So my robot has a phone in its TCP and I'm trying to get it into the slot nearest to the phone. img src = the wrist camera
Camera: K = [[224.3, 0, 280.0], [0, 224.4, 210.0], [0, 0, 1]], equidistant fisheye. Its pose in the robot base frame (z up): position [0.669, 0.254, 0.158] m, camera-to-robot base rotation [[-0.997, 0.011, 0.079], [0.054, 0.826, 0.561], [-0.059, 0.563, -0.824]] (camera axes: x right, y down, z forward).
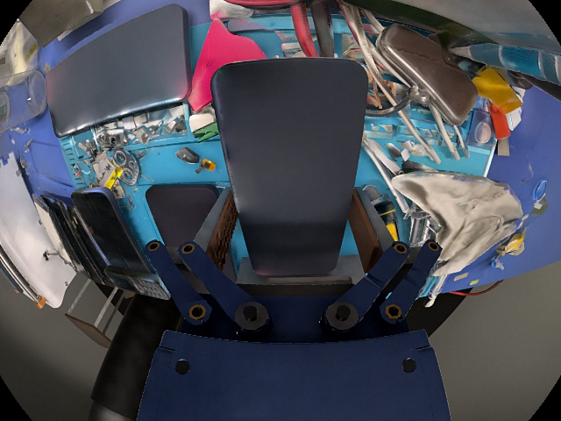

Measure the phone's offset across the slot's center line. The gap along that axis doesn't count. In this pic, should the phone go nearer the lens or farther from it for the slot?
Nearer
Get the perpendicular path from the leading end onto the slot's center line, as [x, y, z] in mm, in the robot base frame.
[-13.8, 0.0, 11.5]
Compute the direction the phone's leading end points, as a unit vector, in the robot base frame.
[0.01, 0.99, -0.16]
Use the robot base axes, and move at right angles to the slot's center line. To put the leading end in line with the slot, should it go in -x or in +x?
-x
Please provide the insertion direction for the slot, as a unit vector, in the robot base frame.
[0.00, 1.00, 0.00]
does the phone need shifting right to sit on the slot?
yes
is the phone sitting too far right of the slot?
no
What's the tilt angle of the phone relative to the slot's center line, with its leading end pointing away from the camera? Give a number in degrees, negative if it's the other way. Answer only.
9
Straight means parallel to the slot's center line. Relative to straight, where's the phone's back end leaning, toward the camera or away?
It's leaning toward the camera.
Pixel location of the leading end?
[294, 270]
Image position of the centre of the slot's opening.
[309, 283]
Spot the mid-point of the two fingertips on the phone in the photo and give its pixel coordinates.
[293, 192]
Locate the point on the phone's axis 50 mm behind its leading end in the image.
[294, 235]
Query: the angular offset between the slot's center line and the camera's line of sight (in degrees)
37°
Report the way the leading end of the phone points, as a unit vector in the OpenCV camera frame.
[0.06, 0.73, 0.68]
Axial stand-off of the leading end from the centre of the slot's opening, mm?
5 mm
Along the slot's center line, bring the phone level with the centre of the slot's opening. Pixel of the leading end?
[294, 273]
